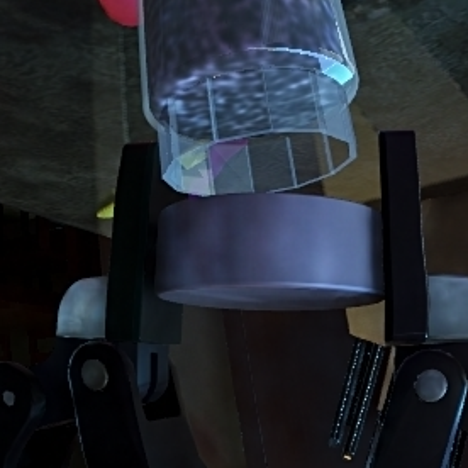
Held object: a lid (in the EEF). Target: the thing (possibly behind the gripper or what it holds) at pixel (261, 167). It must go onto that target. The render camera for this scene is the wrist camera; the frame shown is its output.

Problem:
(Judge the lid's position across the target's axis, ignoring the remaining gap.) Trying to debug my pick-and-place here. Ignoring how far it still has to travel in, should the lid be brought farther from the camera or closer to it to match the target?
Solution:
Closer
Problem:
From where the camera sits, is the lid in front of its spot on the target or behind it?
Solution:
behind
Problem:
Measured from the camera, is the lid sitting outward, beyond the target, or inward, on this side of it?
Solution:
Outward
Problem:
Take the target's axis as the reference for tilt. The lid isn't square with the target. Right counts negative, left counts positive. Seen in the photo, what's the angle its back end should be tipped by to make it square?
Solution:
-10°
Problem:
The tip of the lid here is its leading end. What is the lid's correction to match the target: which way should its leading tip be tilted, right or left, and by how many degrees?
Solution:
Left, 10 degrees
